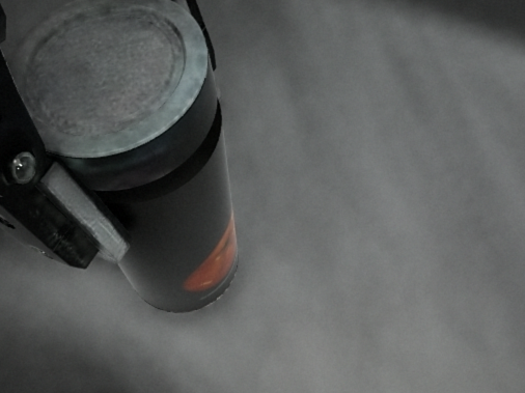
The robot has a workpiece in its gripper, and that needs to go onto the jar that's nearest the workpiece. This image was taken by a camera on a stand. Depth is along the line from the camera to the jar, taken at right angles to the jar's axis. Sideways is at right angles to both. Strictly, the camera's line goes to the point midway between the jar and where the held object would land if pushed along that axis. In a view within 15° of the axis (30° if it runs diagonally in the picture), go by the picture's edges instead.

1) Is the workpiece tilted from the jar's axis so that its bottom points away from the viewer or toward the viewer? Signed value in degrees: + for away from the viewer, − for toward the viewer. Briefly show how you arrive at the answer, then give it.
If it were straight, the workpiece would be seen about 38° from end-on
It's seen about 41° from end-on
Its top leans 41 - 38 = 3° away from the viewer, so its bottom points toward the viewer
Answer: -3

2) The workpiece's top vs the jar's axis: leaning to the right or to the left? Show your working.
Bottom at (122, 106)
10 mm back along its center line: (107, 75)
If it were straight, that would be at (110, 76)
The difference has a component of 2.8 px to the left
At about 5.18 px/mm, that's 2.8 / 5.18 = 0.5 mm
Its top leans asin(0.5 / 10) = 3° that way, so its bottom points to the right
Answer: Left

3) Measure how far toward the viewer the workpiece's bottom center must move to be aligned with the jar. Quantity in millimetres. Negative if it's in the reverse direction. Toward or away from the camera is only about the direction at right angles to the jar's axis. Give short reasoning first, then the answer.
Bottom at (122, 106), jar at (132, 122)
Gap along the axis ≈ 8.7 mm
Pushed straight on, it lands at (130, 129)
Its miss has a component of 5.4 px toward the viewer
Scale that way ≈ 3.7 px/mm
Offset = 5.4 / 3.7 = 1.5 mm
Answer: -1.5
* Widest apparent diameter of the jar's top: 179 px
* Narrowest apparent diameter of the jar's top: 147 px
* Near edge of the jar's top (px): (160, 197)
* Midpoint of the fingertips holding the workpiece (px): (145, 172)
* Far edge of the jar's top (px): (107, 57)
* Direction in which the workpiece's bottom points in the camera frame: [0.13, 0.46, 0.88]
